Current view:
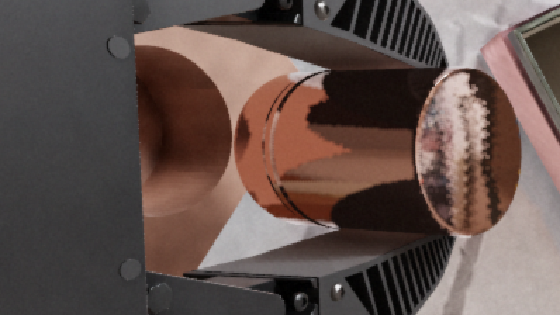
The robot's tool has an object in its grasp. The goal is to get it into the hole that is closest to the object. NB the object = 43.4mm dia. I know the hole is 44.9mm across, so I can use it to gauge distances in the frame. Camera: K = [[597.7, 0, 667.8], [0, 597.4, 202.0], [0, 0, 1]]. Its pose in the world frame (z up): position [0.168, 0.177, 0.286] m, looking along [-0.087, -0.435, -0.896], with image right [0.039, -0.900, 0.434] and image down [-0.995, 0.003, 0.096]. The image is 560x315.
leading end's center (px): x=307, y=149

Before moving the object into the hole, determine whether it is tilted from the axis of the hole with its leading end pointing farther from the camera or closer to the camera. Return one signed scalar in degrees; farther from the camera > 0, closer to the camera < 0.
11

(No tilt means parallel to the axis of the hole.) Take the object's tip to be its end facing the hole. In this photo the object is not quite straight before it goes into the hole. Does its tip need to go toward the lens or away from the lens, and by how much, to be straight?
Toward the lens, 11°
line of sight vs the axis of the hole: 42°
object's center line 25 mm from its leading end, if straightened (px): x=389, y=153

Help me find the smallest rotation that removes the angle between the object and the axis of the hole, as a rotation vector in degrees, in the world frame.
[11, -1, -1]

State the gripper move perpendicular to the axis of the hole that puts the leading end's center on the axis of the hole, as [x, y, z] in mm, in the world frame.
[3.3, 7.7, 11.6]
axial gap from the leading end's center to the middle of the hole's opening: 32.0 mm
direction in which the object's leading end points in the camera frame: [-0.95, -0.04, 0.32]
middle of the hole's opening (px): x=160, y=132

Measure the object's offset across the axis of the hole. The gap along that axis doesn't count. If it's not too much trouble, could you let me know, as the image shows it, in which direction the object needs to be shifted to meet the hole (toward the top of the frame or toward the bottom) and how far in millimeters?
Toward the top of the frame, 3.1 mm

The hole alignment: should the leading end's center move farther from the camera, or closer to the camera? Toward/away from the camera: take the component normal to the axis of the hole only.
closer
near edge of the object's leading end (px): x=230, y=147

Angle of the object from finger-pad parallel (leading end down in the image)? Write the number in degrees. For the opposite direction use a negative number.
-1
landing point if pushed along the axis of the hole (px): x=207, y=145

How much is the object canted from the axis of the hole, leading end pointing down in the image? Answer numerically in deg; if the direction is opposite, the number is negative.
1
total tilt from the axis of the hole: 11°
